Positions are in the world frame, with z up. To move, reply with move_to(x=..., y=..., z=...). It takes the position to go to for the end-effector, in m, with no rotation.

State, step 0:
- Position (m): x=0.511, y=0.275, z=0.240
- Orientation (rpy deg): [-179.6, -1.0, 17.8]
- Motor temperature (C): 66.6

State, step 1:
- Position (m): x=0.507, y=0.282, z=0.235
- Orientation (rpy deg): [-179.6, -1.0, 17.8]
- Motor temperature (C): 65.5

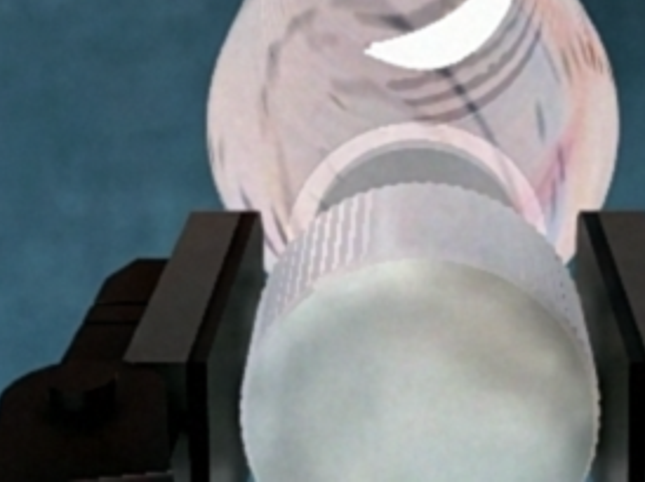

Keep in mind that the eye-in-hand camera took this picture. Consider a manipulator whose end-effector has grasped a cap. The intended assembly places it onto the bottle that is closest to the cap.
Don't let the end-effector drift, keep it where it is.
move_to(x=0.507, y=0.282, z=0.235)

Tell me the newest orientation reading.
[-179.6, -1.0, 17.8]
